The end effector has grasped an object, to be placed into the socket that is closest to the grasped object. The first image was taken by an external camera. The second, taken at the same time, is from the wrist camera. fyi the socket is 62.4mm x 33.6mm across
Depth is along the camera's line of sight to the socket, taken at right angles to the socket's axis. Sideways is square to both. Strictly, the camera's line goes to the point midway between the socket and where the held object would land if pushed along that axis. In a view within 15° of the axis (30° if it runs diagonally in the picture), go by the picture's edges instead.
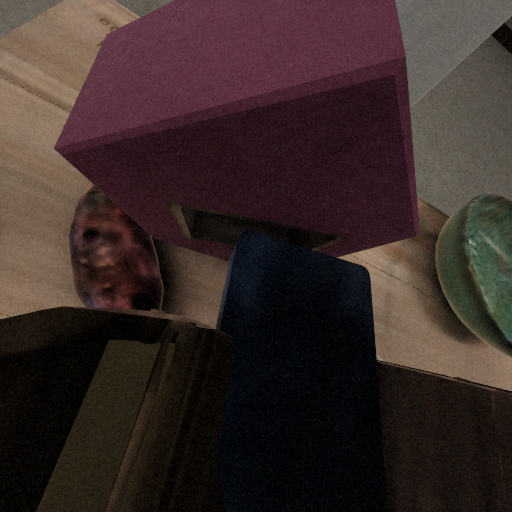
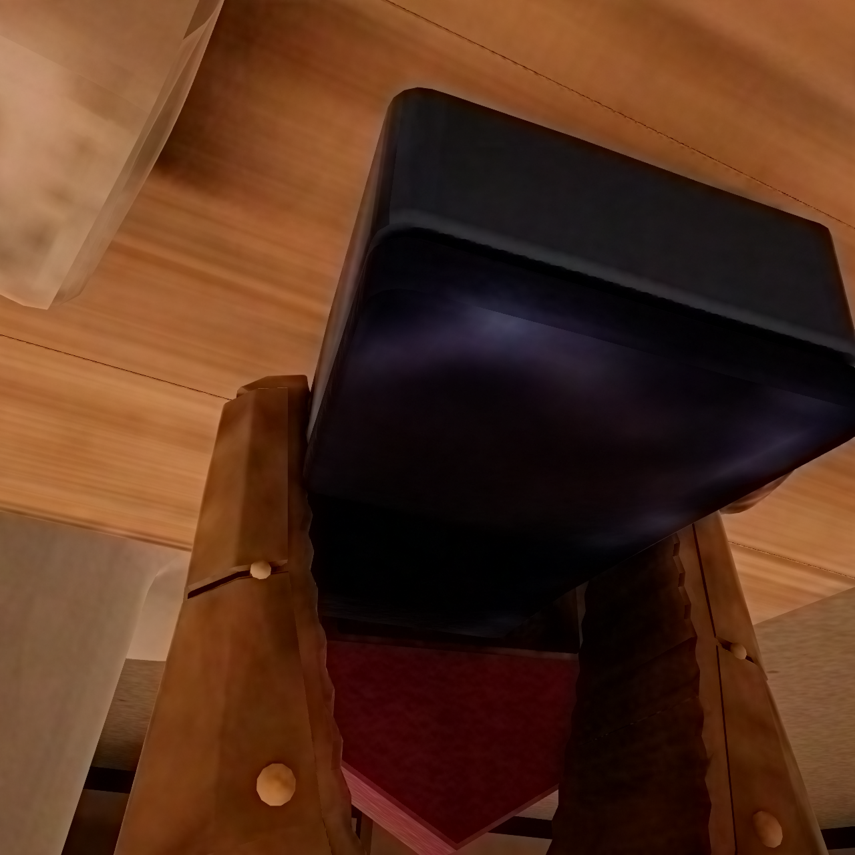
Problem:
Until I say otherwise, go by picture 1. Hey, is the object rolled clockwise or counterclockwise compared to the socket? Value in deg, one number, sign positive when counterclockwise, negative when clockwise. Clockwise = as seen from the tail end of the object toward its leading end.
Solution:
0
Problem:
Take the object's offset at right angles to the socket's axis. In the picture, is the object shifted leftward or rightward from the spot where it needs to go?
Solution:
It's shifted rightward.
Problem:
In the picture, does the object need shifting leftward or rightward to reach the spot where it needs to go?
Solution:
It needs shifting leftward.
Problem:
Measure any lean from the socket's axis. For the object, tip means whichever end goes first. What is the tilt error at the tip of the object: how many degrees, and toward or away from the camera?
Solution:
8° away from the camera
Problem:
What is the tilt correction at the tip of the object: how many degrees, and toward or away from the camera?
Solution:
8° toward the camera
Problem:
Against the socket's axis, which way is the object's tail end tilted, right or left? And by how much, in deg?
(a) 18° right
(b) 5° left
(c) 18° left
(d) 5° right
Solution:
b
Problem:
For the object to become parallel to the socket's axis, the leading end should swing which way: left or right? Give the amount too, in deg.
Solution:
Left, 5°
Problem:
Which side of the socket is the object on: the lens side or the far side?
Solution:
the far side
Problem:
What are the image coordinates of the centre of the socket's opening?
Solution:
(256, 237)
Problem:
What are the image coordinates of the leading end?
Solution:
(294, 258)
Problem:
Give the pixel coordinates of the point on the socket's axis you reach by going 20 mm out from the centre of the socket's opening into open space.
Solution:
(253, 280)
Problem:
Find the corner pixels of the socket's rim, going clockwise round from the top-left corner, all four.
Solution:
(179, 206), (338, 238), (298, 254), (191, 237)
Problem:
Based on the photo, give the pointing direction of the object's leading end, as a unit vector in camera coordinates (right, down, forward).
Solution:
[0.19, -0.92, 0.35]
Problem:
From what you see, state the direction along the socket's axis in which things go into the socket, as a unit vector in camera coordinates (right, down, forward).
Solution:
[0.09, -0.97, 0.23]
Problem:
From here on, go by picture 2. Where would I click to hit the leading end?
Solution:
(392, 567)
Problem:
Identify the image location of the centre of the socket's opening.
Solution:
(461, 580)
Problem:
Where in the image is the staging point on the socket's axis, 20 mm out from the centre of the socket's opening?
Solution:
(476, 549)
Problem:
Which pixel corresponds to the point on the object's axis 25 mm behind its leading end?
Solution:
(418, 535)
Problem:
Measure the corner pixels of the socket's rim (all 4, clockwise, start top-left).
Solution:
(349, 511), (572, 534), (580, 654), (335, 632)
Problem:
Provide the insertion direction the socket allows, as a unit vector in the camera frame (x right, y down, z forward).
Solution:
[-0.15, 0.54, 0.83]
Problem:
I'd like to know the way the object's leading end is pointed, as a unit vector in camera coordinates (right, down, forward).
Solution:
[-0.27, 0.44, 0.86]
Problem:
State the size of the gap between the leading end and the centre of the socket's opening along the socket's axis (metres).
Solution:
0.0074 m
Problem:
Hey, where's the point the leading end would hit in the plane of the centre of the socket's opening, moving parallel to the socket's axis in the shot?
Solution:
(389, 578)
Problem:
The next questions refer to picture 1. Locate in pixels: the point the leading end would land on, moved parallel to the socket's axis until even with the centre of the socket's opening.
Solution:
(294, 243)
